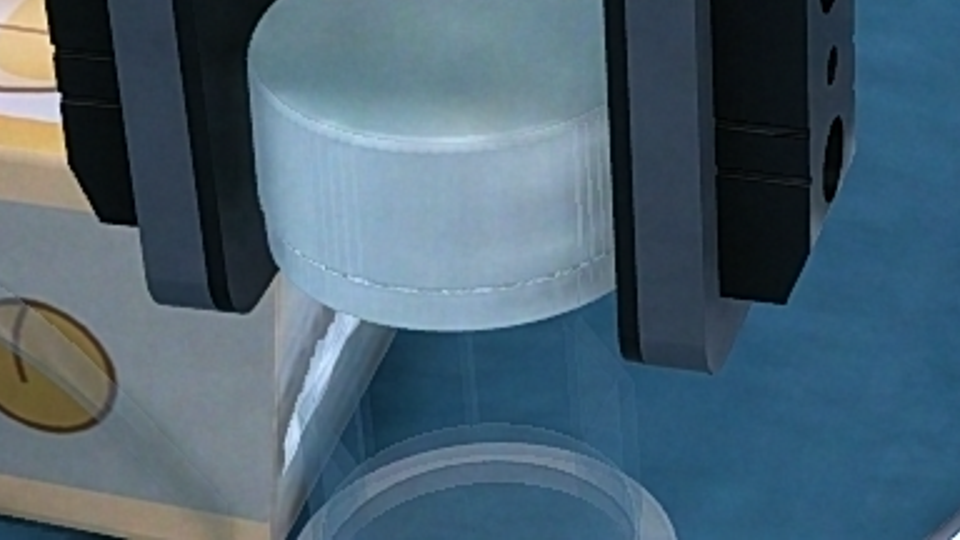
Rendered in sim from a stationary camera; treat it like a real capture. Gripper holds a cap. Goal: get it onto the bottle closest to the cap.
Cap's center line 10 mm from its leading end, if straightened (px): [459, 111]
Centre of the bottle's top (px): [466, 394]
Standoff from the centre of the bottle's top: 1.4 cm
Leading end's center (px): [469, 220]

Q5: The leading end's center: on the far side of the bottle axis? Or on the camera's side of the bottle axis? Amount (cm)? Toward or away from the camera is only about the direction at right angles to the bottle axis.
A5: 0.3 cm to the far side

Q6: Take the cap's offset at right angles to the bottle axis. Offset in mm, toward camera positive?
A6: -3 mm
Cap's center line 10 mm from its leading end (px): [461, 107]
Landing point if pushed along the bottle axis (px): [482, 366]

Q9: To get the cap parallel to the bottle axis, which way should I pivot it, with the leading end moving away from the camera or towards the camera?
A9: Away

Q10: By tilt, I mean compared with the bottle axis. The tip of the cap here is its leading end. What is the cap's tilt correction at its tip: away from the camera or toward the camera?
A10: The tip needs 3° away from the camera.
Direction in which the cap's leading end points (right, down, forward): [0.02, 0.87, 0.50]
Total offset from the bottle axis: 0.4 cm
